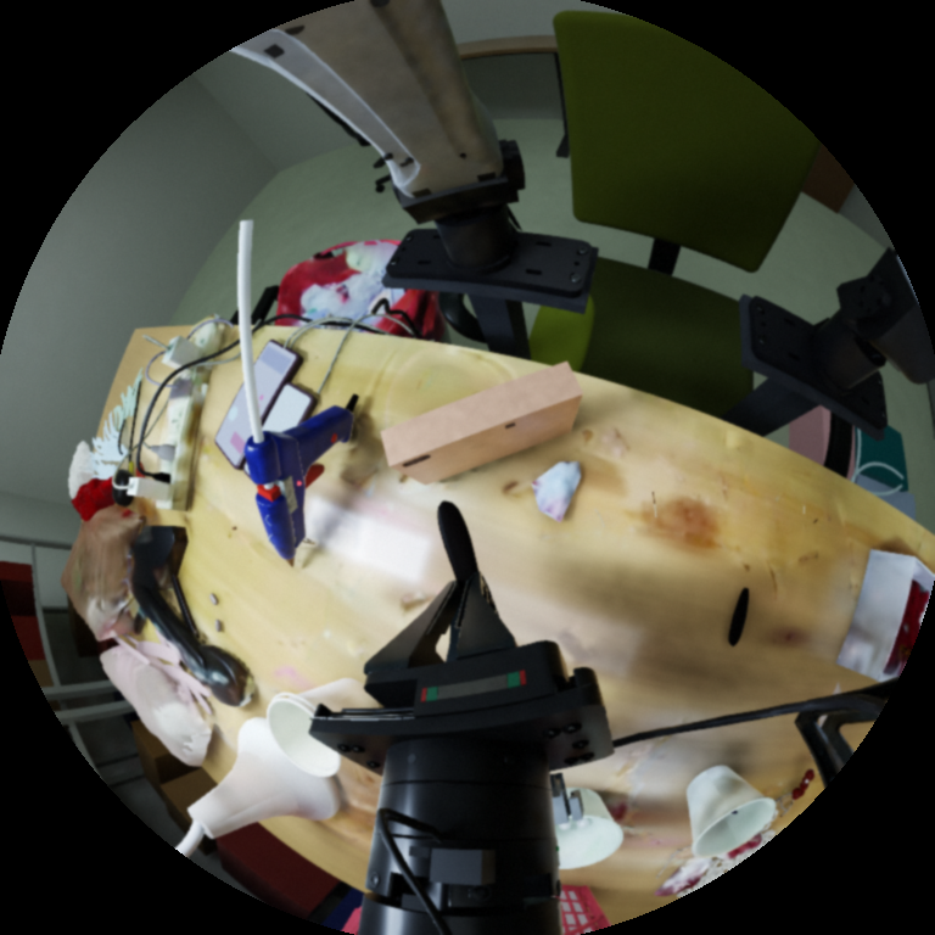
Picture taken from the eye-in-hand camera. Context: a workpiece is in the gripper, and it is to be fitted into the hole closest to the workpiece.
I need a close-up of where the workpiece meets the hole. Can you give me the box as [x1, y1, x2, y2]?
[310, 410, 520, 620]
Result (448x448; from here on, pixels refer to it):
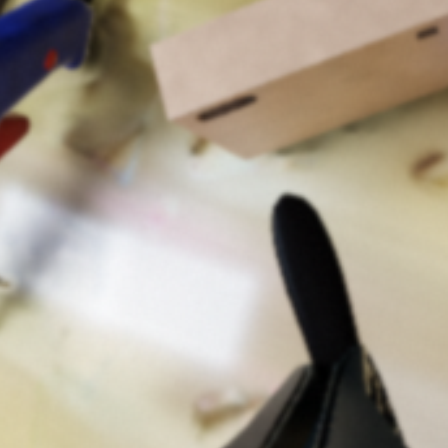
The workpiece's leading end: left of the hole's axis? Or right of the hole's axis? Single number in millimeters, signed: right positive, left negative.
9.0
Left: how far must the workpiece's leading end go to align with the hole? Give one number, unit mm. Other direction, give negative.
9.0
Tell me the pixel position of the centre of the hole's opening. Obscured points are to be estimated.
(226, 108)
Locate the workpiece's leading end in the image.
(286, 194)
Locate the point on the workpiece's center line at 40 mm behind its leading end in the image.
(330, 339)
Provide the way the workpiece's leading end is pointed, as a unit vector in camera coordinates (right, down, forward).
[-0.29, -0.93, 0.22]
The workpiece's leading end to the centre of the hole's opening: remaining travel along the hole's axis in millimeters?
27.8 mm
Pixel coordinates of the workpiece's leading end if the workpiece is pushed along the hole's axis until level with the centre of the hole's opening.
(257, 99)
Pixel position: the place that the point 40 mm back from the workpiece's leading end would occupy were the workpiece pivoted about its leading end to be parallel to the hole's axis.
(332, 338)
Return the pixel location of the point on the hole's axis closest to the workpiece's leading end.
(254, 204)
